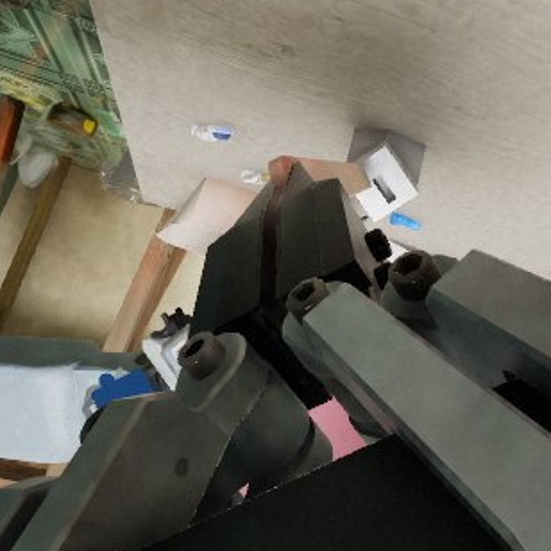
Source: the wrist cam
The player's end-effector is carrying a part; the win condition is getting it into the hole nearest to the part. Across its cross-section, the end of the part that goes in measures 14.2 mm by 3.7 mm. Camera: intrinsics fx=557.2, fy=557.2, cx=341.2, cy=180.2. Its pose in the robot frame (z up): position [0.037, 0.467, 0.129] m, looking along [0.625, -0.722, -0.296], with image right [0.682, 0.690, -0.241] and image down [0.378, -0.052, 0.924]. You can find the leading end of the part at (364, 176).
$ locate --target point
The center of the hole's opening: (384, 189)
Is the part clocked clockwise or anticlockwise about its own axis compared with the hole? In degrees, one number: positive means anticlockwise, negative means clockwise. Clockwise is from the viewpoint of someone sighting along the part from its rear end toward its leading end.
-7
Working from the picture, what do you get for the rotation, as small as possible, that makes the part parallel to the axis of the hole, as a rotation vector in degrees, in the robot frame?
[5, 8, -4]
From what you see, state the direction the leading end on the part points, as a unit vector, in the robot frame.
[0.70, -0.62, -0.35]
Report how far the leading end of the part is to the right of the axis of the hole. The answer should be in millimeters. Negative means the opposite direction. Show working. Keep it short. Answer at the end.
Leading end at (364, 176), hole at (384, 189)
Gap along the axis ≈ 2.0 mm
Pushed straight in, it lands at (364, 176)
Its miss has a component of 20.1 px to the left
Scale that way ≈ 1.86 px/mm
Offset = 20.1 / 1.86 = 10.8 mm
Final answer: -10.8
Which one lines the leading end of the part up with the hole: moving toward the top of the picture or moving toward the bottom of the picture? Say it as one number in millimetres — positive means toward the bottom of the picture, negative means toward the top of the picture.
7.2
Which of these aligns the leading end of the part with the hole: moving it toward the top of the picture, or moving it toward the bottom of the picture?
down
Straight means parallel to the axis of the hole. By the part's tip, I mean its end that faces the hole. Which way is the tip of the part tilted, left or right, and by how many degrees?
Right, 2 degrees
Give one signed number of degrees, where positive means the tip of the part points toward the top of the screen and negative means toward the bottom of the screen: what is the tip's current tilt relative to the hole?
-10
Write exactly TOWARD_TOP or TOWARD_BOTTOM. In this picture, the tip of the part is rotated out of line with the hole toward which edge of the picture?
TOWARD_BOTTOM
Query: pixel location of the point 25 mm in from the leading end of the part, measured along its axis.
(359, 177)
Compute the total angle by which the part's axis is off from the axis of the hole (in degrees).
10
